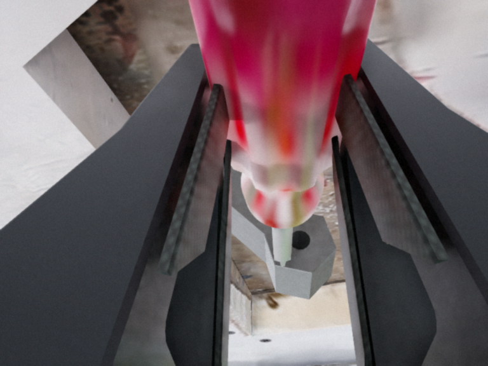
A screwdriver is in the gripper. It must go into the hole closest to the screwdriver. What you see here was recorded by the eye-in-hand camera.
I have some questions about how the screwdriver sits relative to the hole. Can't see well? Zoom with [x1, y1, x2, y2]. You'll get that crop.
[240, 210, 340, 310]
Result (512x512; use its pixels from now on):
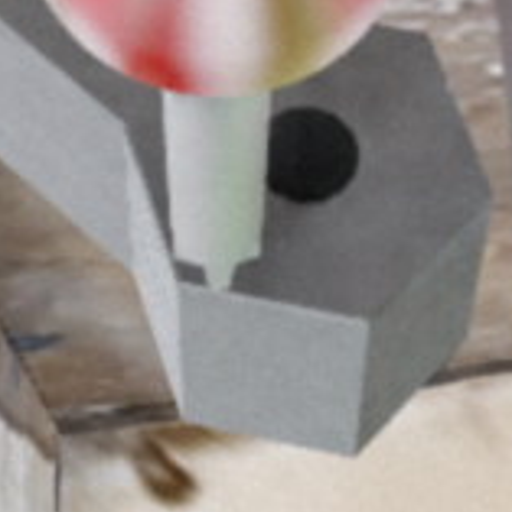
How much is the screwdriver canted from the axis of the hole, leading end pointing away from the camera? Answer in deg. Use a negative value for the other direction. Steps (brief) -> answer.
If it were straight, the screwdriver would be seen about 23° from end-on
It's seen about 12° from end-on
Its tail end leans 23 - 12 = 11° toward the camera, so its leading end points away from the camera
Answer: 11
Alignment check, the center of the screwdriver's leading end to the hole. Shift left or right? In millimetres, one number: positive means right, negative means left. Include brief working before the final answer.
Leading end at [216, 259], hole at [305, 154]
Gap along the axis ≈ 1.5 mm
Pushed straight in, it lands at [216, 268]
Its miss has a component of 86.4 px left
Scale that way ≈ 14.27 px/mm
Offset = 86.4 / 14.27 = 6.1 mm
Answer: 6.1
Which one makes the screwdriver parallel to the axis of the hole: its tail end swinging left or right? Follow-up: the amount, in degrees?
Left, 1 degree
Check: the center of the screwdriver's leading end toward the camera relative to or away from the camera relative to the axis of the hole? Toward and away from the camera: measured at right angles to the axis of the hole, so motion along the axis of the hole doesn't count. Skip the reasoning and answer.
Toward
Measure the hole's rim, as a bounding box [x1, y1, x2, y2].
[252, 107, 359, 202]
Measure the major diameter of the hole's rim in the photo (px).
107 px
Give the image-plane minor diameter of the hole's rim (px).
95 px
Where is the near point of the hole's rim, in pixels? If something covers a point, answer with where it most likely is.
[305, 203]
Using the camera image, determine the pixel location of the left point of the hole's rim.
[251, 153]
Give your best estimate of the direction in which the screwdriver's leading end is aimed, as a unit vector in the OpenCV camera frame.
[0.06, 0.34, 0.94]
